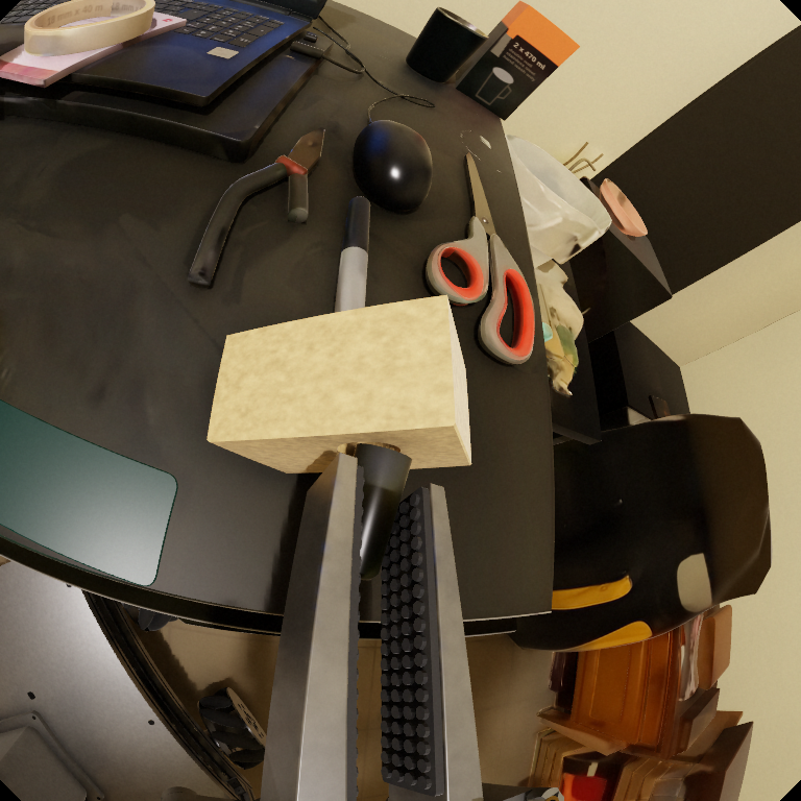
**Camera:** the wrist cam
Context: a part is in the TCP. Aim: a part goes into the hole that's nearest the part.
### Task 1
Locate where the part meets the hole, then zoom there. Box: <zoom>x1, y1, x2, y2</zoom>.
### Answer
<zoom>320, 390, 480, 550</zoom>
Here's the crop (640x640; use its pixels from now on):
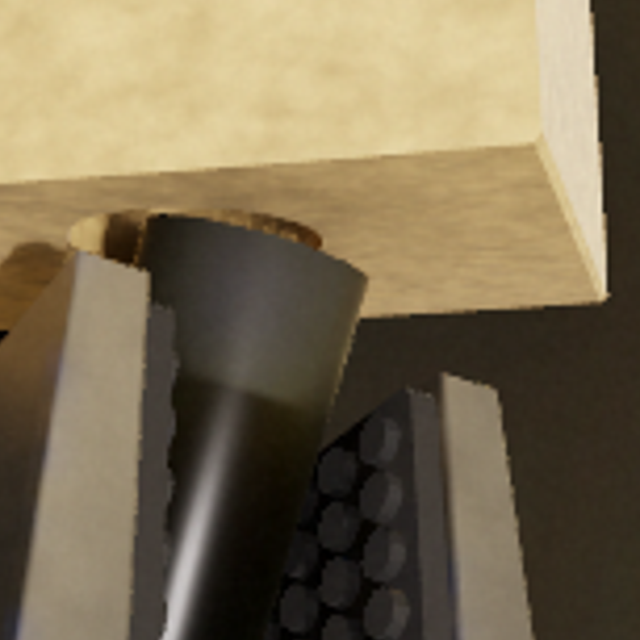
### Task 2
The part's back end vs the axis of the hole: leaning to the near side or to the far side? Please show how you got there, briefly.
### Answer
If it were straight, the part would be seen about 76° from end-on
It's seen about 81° from end-on
Its back end leans 81 - 76 = 5° to the far side, so its leading end points to the near side
So: Far side
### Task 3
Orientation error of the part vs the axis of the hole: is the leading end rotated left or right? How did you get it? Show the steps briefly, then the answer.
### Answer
Leading end at (257, 251)
20 mm back along its center line: (176, 542)
If it were straight, that would be at (253, 553)
The difference has a component of 78.1 px left
At about 15.63 px/mm, that's 78.1 / 15.63 = 5.0 mm
Its back end leans asin(5.0 / 20) = 14° that way, so its leading end points right
So: Right
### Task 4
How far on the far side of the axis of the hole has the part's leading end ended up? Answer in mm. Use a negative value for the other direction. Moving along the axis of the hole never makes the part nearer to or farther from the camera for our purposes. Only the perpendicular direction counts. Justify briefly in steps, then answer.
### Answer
Leading end at (257, 251), hole at (194, 241)
Gap along the axis ≈ 2.1 mm
Pushed straight in, it lands at (257, 220)
Its miss has a component of 22.6 px to the near side
Scale that way ≈ 3.65 px/mm
Offset = 22.6 / 3.65 = 6.2 mm
So: -6.2
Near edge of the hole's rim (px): (192, 207)
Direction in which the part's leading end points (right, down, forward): [0.26, -0.92, 0.30]
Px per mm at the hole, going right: 14.2
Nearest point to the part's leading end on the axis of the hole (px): (193, 270)
